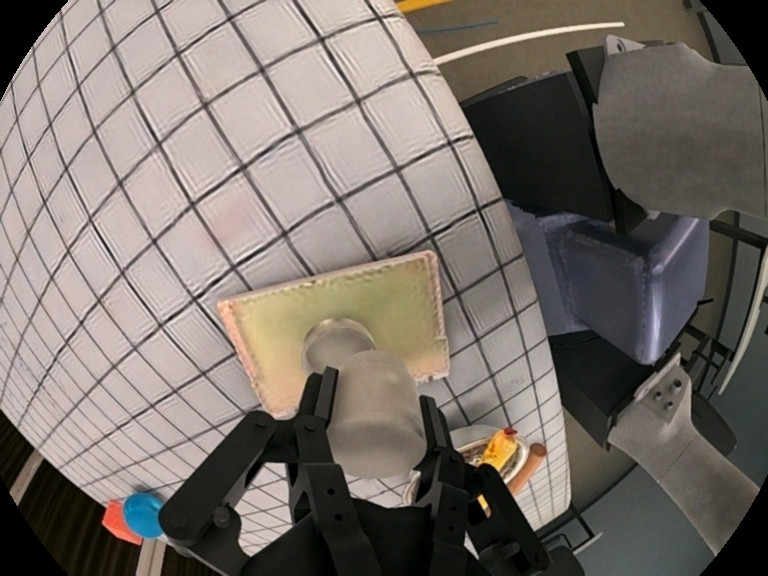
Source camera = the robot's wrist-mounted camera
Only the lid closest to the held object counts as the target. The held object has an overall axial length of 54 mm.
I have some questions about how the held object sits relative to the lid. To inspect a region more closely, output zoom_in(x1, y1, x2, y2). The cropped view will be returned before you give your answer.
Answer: zoom_in(280, 220, 520, 460)
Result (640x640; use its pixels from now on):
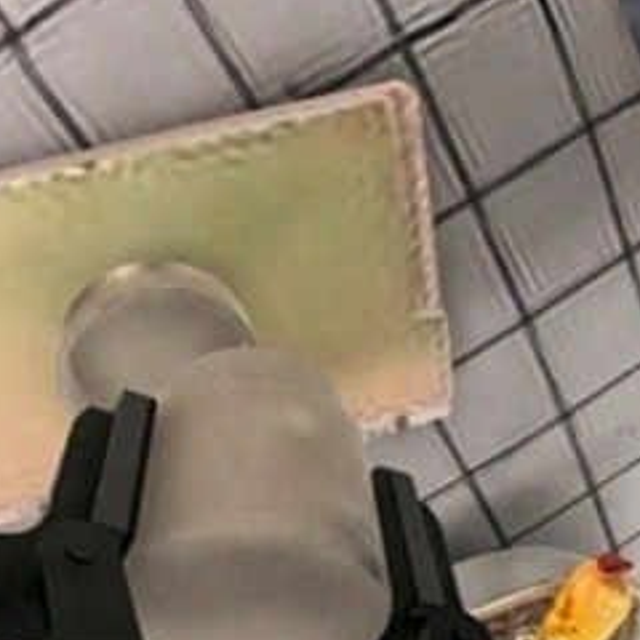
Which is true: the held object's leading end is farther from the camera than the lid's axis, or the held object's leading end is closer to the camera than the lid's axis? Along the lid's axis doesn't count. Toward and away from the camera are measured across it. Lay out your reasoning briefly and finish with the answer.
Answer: Leading end at [249, 425], lid at [158, 376]
Gap along the axis ≈ 14.8 mm
Pushed straight in, it lands at [238, 385]
Its miss has a component of 24.4 px farther from the camera
Scale that way ≈ 3.48 px/mm
Offset = 24.4 / 3.48 = 7.0 mm
So: Farther
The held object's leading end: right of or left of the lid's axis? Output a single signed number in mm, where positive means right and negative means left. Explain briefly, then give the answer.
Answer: Leading end at [249, 425], lid at [158, 376]
Gap along the axis ≈ 14.8 mm
Pushed straight in, it lands at [238, 385]
Its miss has a component of 76.1 px right
Scale that way ≈ 4.34 px/mm
Offset = 76.1 / 4.34 = 17.5 mm
So: 17.5
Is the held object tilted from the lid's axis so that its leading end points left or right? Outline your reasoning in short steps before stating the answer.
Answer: Leading end at [249, 425]
50 mm back along its center line: [250, 609]
If it were straight, that would be at [301, 602]
The difference has a component of 51.0 px left
At about 5.93 px/mm, that's 51.0 / 5.93 = 8.6 mm
Its tail end leans asin(8.6 / 50) = 10° that way, so its leading end points right
So: Right
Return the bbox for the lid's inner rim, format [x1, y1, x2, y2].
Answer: [65, 295, 250, 447]
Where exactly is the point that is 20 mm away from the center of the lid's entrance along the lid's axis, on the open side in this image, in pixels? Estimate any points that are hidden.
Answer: [166, 431]
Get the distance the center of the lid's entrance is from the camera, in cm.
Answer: 18.0 cm
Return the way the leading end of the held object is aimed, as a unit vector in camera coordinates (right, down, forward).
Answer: [-0.03, -0.38, 0.93]
